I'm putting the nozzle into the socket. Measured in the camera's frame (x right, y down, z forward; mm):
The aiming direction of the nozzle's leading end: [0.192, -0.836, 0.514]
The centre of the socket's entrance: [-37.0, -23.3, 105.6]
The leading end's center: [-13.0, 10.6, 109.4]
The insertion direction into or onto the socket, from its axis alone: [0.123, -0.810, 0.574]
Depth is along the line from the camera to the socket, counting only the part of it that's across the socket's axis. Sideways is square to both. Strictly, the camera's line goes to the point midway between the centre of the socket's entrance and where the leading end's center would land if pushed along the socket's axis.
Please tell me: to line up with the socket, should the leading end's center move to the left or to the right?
Left
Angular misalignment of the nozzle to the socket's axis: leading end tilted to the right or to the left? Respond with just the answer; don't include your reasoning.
Right
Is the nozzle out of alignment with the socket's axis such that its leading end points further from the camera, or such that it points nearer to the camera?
Nearer
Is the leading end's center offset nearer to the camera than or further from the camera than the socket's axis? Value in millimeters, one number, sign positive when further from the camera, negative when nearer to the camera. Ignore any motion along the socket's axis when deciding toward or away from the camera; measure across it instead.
11
